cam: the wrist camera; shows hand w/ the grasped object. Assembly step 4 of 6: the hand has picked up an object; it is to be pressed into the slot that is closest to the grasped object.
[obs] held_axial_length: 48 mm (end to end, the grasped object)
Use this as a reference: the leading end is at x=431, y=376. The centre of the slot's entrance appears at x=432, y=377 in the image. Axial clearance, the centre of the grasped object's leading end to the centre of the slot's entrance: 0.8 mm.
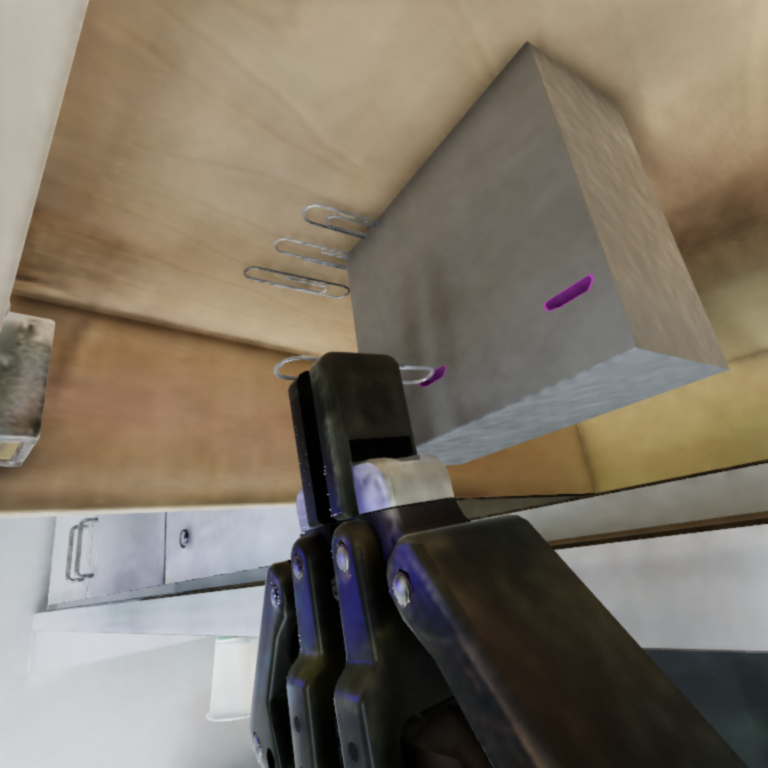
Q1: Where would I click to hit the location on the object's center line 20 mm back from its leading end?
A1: x=373, y=373

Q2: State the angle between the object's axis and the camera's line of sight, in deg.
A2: 50

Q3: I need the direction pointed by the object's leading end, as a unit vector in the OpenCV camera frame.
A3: [0.83, 0.02, 0.56]

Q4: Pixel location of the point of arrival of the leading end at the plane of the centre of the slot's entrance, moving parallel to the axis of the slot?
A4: x=433, y=376

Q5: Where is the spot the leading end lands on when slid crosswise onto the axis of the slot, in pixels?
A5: x=430, y=377

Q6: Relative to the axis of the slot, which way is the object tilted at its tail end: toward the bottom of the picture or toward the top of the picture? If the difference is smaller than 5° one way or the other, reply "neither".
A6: neither

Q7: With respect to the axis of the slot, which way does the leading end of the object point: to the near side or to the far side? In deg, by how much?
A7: 1° to the far side
